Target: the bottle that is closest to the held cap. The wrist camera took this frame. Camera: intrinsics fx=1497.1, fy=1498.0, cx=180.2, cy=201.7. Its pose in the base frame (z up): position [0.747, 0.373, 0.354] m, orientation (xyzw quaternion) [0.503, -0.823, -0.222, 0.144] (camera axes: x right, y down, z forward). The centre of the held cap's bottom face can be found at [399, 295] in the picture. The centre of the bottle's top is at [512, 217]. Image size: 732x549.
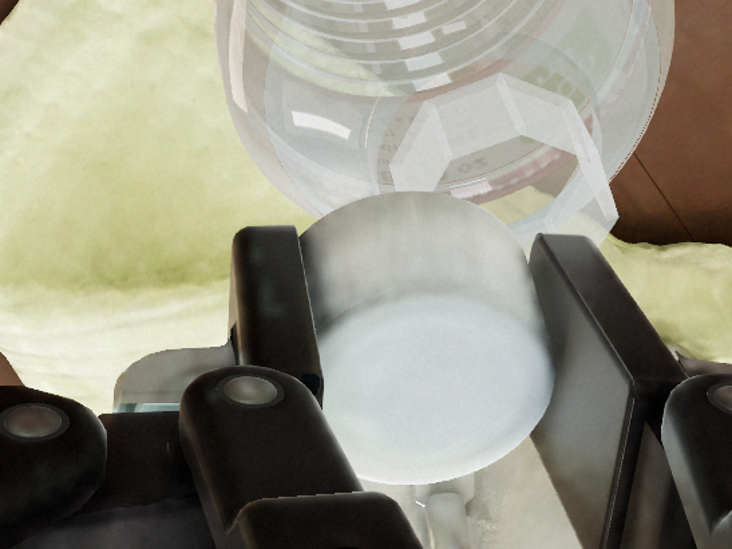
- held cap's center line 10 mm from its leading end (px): [411, 352]
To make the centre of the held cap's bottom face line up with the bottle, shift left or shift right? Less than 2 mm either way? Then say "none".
right
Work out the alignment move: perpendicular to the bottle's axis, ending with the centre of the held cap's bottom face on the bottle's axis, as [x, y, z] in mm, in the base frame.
[1.2, -15.2, 0.0]
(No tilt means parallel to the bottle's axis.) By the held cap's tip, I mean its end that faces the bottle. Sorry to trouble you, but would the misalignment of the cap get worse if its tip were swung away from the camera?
No
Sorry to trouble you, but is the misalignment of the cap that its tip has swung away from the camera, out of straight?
No
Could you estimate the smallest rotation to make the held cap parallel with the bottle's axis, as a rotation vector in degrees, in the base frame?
[2, 4, 0]
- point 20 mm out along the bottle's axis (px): [552, 318]
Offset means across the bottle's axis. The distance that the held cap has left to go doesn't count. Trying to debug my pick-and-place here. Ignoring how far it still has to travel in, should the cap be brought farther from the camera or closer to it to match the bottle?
Closer
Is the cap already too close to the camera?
No
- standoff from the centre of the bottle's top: 3.9 mm
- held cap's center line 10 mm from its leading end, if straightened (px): [412, 346]
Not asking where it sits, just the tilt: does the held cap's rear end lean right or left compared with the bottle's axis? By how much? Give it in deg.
1.7° left
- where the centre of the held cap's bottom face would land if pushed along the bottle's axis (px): [395, 276]
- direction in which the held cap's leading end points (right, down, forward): [-0.01, -0.58, 0.81]
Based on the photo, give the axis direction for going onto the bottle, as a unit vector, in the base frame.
[0.00, 0.00, -1.00]
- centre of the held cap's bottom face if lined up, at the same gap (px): [519, 235]
